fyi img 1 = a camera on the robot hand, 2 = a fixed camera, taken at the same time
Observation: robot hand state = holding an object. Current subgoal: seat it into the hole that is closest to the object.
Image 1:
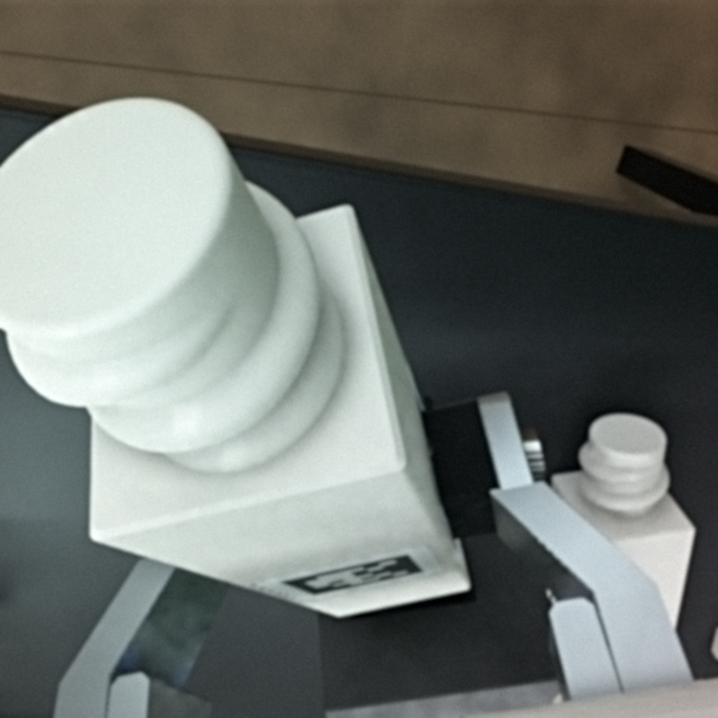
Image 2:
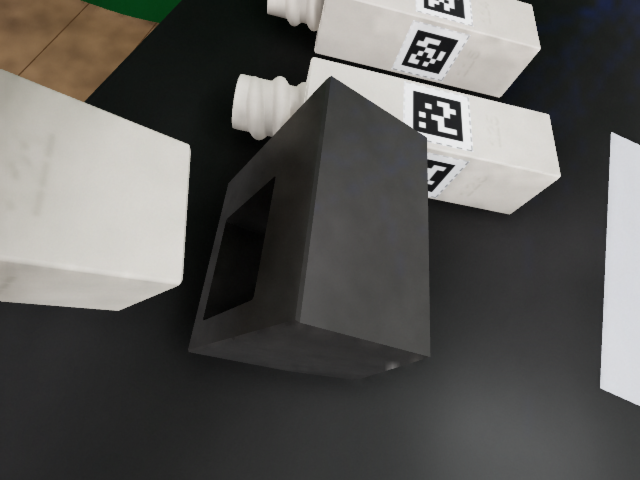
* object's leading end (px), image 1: (390, 534)
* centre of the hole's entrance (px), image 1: (403, 547)
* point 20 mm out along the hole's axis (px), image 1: (403, 516)
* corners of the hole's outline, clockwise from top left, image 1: (337, 499), (451, 485), (477, 601), (349, 618)
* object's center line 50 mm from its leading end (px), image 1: (341, 480)
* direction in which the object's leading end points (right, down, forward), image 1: [0.21, 0.42, 0.88]
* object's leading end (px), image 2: (154, 232)
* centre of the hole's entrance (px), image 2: (237, 251)
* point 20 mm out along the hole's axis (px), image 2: (162, 226)
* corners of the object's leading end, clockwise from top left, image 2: (133, 194), (192, 144), (184, 285), (120, 311)
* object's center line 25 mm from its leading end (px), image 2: (22, 202)
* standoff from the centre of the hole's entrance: 22.1 mm
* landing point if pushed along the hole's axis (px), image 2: (242, 260)
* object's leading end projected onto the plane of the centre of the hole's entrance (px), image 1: (391, 568)

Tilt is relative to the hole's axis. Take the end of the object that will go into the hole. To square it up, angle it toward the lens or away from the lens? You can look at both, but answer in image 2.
Toward the lens

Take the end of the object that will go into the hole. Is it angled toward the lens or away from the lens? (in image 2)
Away from the lens

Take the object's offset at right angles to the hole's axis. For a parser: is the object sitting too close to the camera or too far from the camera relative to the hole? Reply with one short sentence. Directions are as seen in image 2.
It is too close to the camera.

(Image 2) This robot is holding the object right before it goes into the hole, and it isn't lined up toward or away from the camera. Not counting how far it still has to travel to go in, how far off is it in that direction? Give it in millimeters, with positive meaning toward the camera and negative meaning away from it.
+6.3 mm

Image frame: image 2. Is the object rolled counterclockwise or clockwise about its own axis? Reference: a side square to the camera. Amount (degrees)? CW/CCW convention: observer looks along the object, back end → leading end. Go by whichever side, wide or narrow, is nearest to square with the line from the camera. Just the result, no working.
counterclockwise, 22°

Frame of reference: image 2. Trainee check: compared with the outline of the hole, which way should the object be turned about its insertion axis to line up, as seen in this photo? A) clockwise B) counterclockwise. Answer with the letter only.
A

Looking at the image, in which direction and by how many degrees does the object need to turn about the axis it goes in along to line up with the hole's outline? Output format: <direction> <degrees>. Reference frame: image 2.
clockwise 2

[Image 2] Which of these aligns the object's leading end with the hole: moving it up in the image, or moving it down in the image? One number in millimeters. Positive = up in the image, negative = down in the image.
1.8

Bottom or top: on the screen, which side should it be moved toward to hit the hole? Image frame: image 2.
top
